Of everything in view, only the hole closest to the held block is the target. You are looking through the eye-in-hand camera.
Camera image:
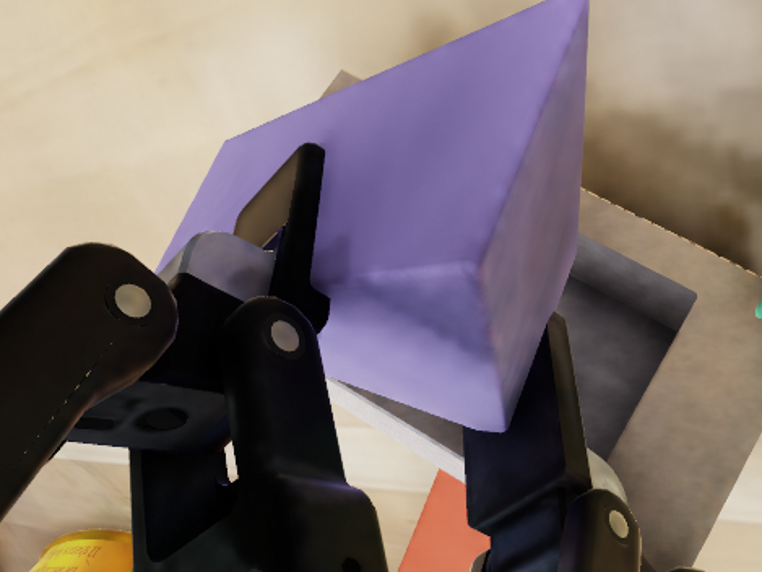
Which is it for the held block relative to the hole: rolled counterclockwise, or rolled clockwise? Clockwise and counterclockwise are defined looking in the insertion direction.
Counterclockwise

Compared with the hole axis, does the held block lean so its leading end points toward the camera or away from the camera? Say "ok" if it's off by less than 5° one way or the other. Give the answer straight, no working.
ok

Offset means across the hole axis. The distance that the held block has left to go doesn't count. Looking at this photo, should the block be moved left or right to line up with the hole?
It should be moved right.
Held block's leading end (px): [356, 280]
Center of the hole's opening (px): [482, 285]
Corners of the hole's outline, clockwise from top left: [380, 130], [700, 294], [602, 467], [275, 276]
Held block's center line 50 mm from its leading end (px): [287, 143]
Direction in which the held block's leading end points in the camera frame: [0.09, 0.39, 0.92]
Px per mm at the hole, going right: 5.0
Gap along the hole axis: 13.7 mm
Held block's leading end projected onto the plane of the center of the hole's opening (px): [369, 305]
